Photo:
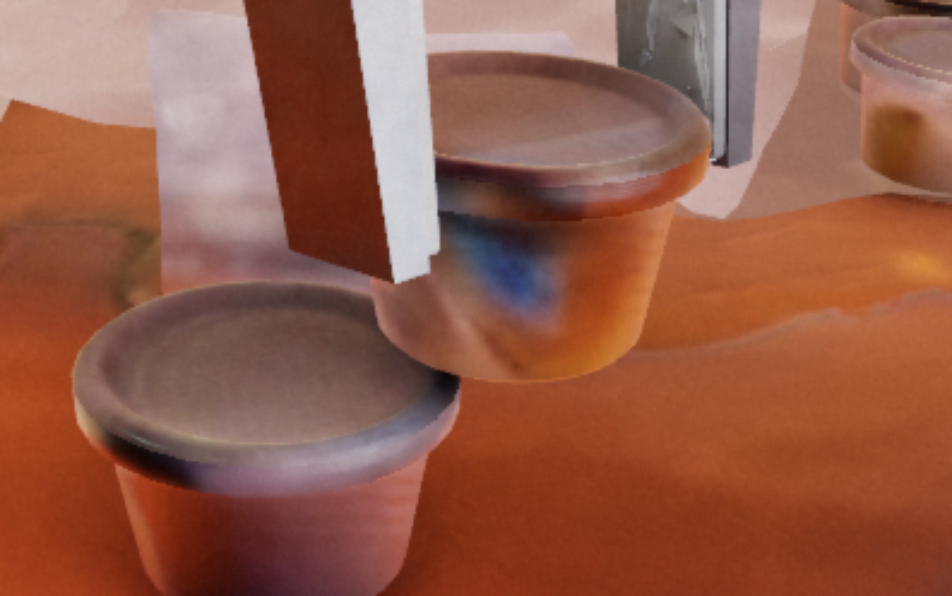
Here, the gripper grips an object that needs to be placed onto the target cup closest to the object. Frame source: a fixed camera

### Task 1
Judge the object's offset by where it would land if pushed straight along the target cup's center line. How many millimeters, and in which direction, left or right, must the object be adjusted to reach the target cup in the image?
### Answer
26.2 mm, left
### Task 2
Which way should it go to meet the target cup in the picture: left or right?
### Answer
Left
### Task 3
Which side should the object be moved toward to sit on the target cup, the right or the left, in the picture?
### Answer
left
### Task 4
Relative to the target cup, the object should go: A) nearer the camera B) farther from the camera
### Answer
A
